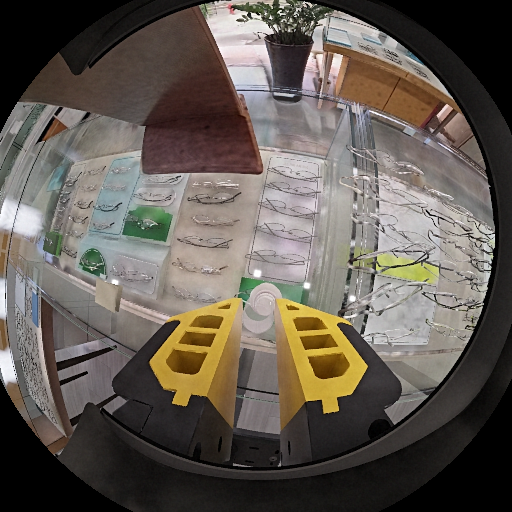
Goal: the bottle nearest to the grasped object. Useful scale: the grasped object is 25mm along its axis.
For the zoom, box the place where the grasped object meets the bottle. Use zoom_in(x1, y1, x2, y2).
zoom_in(210, 250, 310, 350)
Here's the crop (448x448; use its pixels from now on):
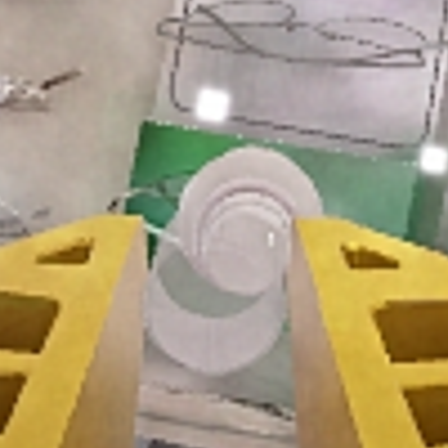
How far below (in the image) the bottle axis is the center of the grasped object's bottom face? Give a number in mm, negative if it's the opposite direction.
0
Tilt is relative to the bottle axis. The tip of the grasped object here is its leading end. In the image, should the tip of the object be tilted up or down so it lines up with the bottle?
down
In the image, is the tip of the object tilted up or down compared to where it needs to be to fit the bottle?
up
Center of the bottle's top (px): [246, 254]
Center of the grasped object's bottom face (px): [215, 260]
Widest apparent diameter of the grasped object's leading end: 121 px
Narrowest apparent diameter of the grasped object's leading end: 116 px
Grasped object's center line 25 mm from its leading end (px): [213, 311]
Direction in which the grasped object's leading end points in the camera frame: [0.02, 0.04, 1.00]
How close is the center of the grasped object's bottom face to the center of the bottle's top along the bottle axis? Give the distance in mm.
Unclear when looking along the axis: about 1 to 14 mm. A side view would help.
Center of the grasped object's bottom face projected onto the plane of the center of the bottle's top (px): [219, 253]
